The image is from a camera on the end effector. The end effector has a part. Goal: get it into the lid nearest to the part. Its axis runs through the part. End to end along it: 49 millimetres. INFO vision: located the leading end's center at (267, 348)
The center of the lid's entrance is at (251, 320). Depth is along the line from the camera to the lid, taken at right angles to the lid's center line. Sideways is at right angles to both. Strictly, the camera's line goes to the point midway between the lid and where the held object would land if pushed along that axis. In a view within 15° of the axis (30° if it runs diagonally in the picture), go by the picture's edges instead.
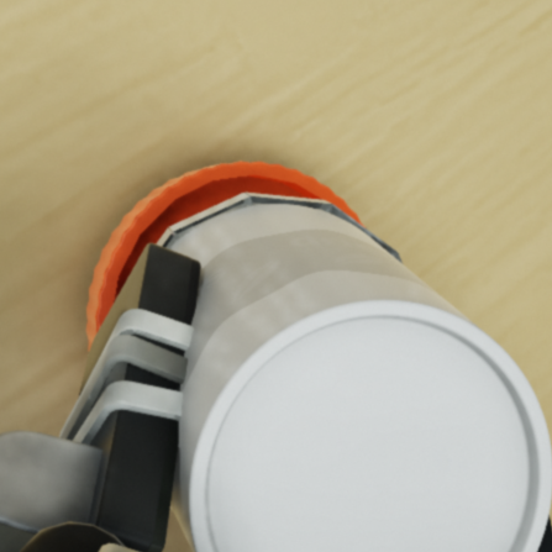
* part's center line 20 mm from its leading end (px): (301, 392)
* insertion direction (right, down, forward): [-0.34, 0.07, 0.94]
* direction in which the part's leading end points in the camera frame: [-0.16, -0.03, 0.99]
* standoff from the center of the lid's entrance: 18.5 mm
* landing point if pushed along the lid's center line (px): (221, 330)
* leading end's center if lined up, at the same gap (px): (299, 337)
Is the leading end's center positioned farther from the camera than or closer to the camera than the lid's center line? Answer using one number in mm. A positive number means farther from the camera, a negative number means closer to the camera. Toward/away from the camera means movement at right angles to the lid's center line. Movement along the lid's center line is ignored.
-4.3
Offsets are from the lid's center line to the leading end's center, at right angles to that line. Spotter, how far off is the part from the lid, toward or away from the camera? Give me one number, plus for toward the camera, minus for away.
+4.3 mm
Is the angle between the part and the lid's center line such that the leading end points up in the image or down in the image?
up
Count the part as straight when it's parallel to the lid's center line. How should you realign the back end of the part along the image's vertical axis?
Tilt it up
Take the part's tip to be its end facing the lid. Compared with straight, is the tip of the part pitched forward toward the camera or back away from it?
The tip is pitched back away from the camera.
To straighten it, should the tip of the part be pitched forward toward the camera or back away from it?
The tip should be pitched forward toward the camera.
